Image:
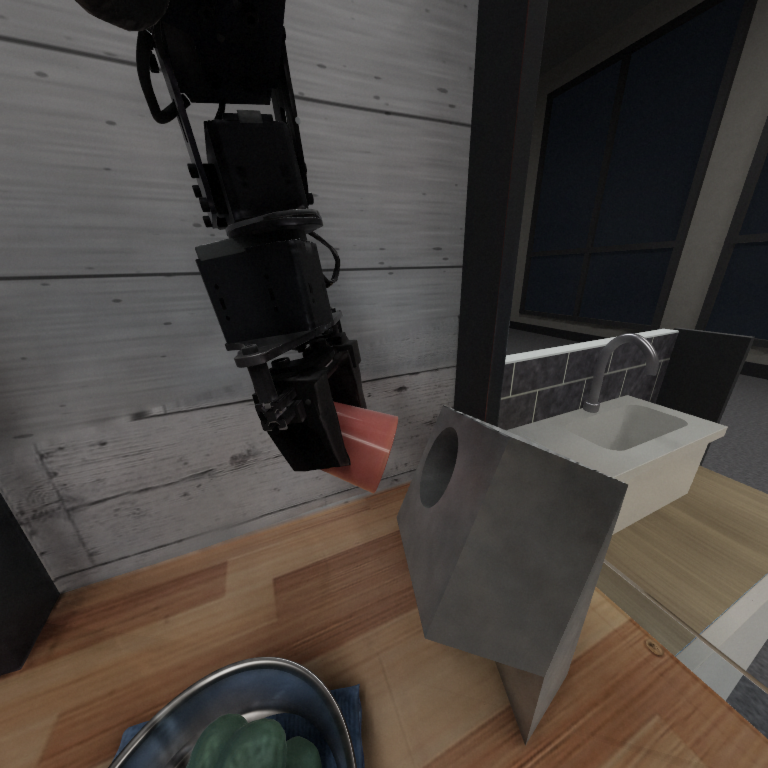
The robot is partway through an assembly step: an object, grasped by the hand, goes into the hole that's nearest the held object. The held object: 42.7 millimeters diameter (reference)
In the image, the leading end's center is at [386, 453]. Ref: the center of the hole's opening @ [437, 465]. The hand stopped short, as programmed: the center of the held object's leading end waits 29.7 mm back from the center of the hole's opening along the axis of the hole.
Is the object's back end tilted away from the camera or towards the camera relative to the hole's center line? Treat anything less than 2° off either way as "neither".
away
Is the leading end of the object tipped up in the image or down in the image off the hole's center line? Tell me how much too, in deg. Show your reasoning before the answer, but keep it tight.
Leading end at [386, 453]
20 mm back along its center line: [351, 442]
If it were straight, that would be at [351, 440]
The difference has a component of 1.7 px down in the image
At about 1.89 px/mm, that's 1.7 / 1.89 = 0.9 mm
Its back end leans asin(0.9 / 20) = 3° that way, so its leading end points up in the image
Answer: 3° up
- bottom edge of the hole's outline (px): [424, 506]
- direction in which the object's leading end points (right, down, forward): [0.95, 0.32, 0.00]
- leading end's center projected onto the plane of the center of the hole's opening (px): [435, 472]
